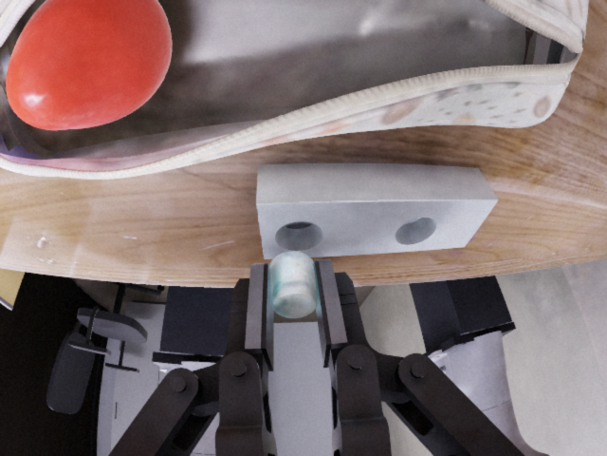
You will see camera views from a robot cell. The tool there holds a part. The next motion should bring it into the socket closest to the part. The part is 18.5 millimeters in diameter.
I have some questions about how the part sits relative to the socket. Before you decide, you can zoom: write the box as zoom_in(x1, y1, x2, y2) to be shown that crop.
zoom_in(230, 180, 370, 320)
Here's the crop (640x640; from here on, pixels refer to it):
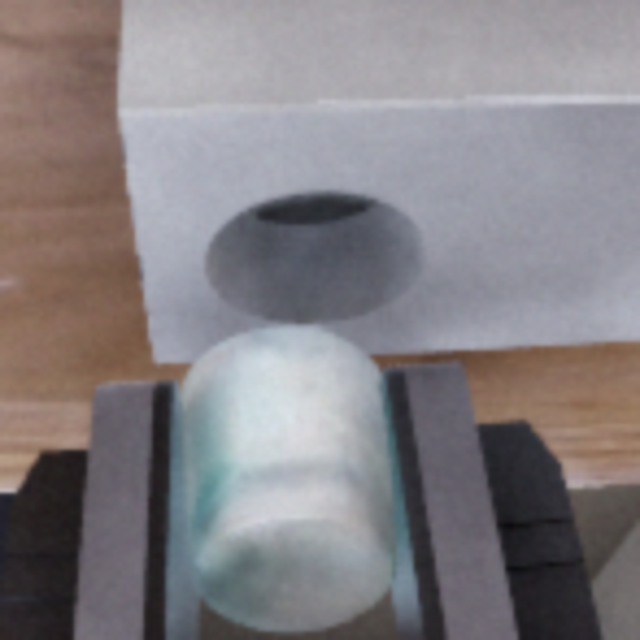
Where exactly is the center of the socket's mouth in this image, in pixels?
(315, 262)
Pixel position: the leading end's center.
(282, 401)
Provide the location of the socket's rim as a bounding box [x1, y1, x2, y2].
[203, 191, 426, 324]
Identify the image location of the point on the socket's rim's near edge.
(312, 192)
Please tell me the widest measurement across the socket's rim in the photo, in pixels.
223 px
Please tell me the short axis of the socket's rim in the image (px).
130 px
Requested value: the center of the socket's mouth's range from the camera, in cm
11.5 cm
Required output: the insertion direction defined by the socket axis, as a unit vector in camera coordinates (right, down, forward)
[-0.07, -0.79, 0.61]
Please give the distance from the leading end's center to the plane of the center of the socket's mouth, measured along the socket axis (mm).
9.5 mm
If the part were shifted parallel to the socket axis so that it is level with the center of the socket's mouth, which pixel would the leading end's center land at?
(277, 314)
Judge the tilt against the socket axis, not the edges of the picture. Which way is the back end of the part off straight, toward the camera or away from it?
Toward the camera, by 14°.
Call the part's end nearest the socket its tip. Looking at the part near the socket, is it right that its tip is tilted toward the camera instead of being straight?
No
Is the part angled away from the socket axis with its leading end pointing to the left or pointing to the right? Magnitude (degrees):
Left, 1 deg
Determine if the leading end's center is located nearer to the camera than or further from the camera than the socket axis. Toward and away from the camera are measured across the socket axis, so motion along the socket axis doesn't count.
Further
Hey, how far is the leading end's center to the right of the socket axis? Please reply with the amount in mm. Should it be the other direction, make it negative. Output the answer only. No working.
-3.8
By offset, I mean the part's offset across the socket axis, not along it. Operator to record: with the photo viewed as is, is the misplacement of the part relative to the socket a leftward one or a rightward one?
Leftward
